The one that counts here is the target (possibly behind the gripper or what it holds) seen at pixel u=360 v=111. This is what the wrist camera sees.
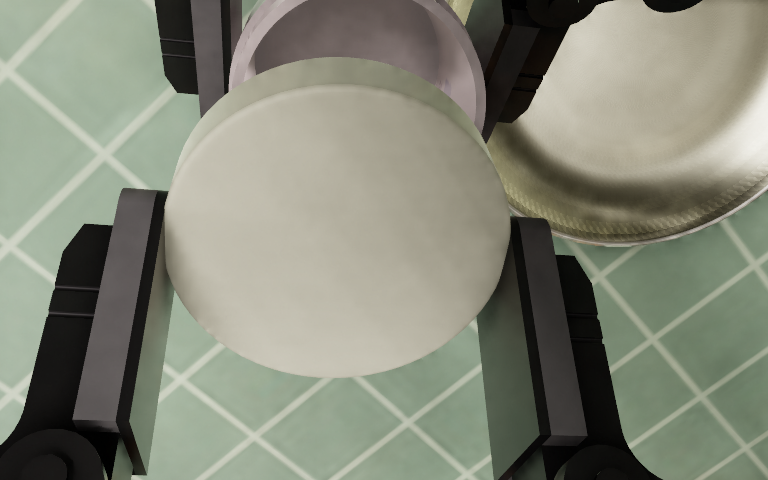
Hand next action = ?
Tilt the held lid's rear end 2 deg to the right and 8 deg nearer to the camera, pivoting on its leading end. Move the held lid 0.68 cm to the right and 1.14 cm nearer to the camera. Then guide it straight on.
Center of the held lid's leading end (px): [337, 212]
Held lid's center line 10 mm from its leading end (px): [339, 245]
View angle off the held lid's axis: 31 deg
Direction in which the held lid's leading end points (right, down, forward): [-0.08, -0.54, 0.84]
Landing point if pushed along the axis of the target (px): [333, 177]
